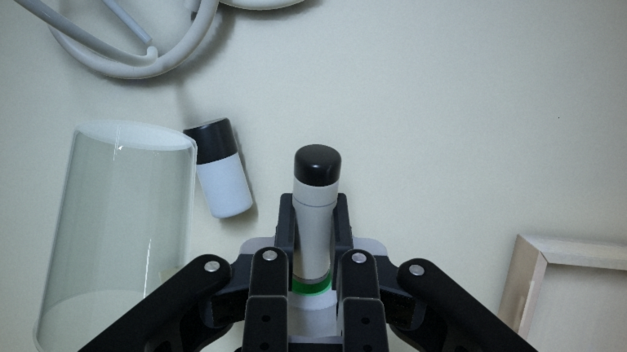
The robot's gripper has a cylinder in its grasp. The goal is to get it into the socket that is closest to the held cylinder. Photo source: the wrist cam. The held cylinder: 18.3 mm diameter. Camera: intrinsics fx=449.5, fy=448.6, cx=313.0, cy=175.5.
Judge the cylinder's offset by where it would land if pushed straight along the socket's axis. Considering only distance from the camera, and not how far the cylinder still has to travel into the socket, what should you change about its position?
Move it farther from the camera

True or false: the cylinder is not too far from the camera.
True

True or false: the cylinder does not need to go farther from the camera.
False
